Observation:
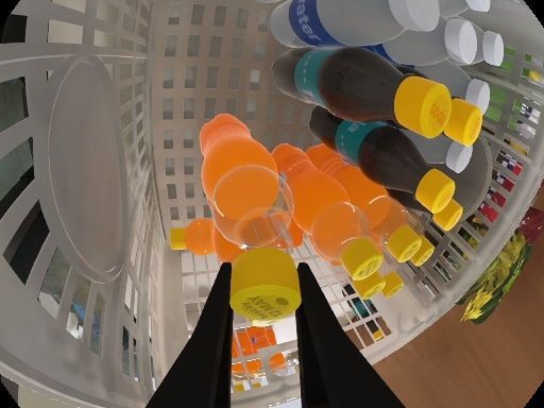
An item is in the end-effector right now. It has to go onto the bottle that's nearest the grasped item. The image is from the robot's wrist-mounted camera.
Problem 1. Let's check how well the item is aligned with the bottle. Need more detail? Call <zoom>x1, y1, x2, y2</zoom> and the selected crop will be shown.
<zoom>180, 190, 330, 340</zoom>
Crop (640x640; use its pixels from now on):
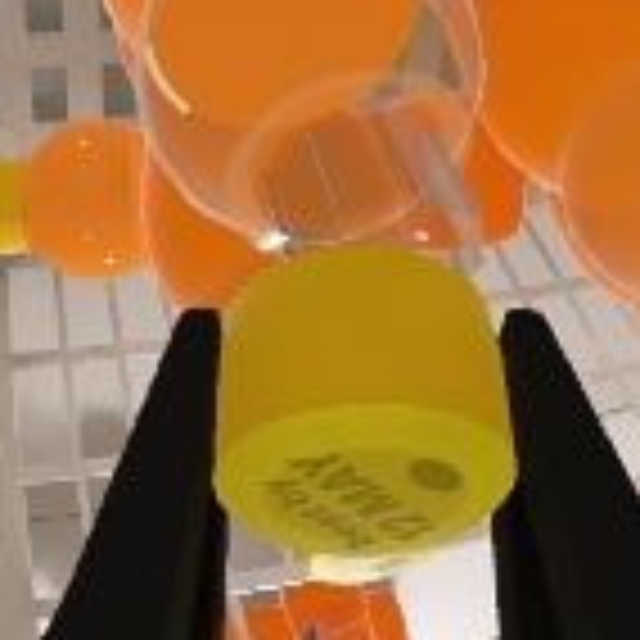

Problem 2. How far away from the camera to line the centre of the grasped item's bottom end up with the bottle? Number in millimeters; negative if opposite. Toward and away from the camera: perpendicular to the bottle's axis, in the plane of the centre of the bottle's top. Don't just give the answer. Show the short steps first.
Leading end at [357, 337], bottle at [392, 268]
Gap along the axis ≈ 8.4 mm
Pushed straight on, it lands at [335, 278]
Its miss has a component of 12.7 px nearer to the camera
Scale that way ≈ 5.72 px/mm
Offset = 12.7 / 5.72 = 2.2 mm
=> 2.2

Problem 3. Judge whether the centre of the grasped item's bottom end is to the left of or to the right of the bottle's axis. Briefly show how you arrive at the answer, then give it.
Leading end at [357, 337], bottle at [392, 268]
Gap along the axis ≈ 8.4 mm
Pushed straight on, it lands at [335, 278]
Its miss has a component of 57.1 px to the left
Scale that way ≈ 9.15 px/mm
Offset = 57.1 / 9.15 = 6.2 mm
=> left

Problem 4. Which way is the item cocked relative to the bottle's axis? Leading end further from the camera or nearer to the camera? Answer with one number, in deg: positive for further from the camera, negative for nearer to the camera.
5

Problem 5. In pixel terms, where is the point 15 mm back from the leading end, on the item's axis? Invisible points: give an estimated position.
[364, 462]

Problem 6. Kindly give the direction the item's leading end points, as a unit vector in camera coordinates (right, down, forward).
[-0.07, -0.58, 0.82]
